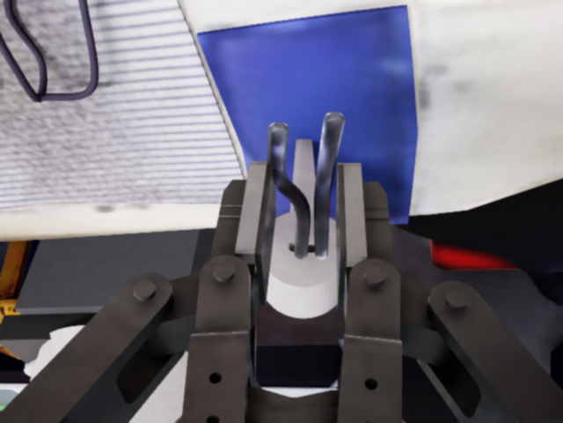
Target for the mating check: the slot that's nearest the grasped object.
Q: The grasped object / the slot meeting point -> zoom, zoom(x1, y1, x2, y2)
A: zoom(210, 140, 440, 370)
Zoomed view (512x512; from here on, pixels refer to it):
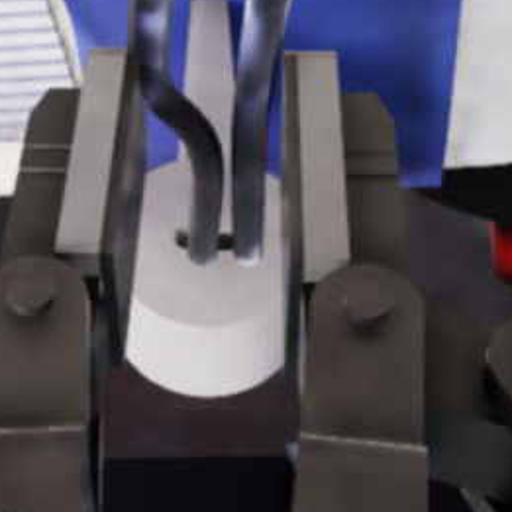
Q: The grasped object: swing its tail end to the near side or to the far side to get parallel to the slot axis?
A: far side
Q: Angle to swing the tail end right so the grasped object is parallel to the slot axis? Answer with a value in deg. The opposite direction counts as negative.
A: 0.0
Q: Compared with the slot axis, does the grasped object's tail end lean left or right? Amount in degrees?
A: 0.0°
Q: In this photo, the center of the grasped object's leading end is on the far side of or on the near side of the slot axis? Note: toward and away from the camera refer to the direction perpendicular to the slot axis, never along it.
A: near side
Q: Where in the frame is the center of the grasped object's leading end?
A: [224, 259]
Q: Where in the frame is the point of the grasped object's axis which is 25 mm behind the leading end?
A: [229, 174]
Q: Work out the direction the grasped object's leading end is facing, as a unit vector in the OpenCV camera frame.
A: [0.01, 0.56, 0.83]
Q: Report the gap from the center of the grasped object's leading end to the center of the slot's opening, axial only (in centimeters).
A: 1.9 cm
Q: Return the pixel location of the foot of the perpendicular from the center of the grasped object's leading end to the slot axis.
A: [212, 177]
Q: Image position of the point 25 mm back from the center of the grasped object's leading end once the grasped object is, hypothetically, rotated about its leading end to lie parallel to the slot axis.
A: [229, 168]
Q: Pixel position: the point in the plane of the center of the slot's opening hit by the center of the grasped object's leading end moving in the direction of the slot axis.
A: [221, 317]
